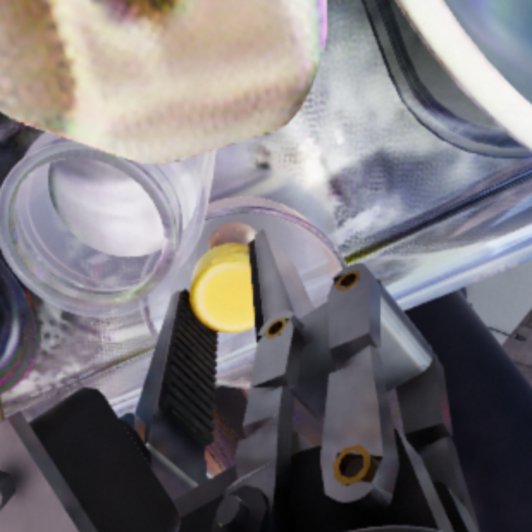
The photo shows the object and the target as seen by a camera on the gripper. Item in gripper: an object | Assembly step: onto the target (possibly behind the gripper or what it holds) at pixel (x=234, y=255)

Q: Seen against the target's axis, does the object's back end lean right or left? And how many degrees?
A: Right, 4°
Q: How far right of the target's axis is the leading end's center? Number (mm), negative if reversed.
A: -0.3
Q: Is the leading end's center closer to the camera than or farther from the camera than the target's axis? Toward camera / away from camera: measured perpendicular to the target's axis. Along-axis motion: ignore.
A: Closer
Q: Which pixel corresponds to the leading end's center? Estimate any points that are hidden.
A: [231, 279]
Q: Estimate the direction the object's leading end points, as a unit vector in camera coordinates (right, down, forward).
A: [-0.03, -0.42, 0.91]
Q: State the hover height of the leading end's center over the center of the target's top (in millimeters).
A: 29.1 mm
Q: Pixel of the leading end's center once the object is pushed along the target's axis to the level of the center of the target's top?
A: [234, 247]
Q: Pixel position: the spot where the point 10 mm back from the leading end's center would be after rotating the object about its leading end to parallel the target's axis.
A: [230, 292]
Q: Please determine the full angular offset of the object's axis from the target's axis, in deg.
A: 4°
